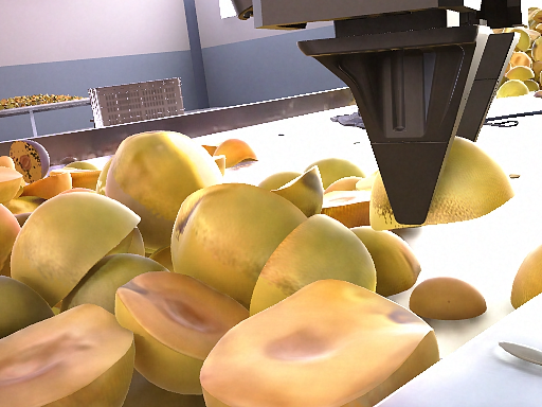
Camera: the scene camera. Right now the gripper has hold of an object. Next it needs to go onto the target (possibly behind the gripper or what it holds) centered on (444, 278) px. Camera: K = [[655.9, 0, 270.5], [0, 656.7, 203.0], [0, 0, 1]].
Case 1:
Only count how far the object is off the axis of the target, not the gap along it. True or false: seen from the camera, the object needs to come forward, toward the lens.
False

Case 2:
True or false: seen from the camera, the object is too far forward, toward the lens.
True

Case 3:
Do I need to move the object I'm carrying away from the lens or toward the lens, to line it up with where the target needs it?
I need to move it away from the lens.

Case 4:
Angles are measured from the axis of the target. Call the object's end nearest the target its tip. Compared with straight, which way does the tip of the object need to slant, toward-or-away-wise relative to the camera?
Away from the camera

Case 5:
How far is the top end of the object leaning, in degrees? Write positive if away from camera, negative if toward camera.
+2.6°

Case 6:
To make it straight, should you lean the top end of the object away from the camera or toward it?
toward

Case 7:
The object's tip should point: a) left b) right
a

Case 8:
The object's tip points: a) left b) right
b

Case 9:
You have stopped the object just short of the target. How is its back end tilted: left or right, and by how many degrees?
Left, 6.5°
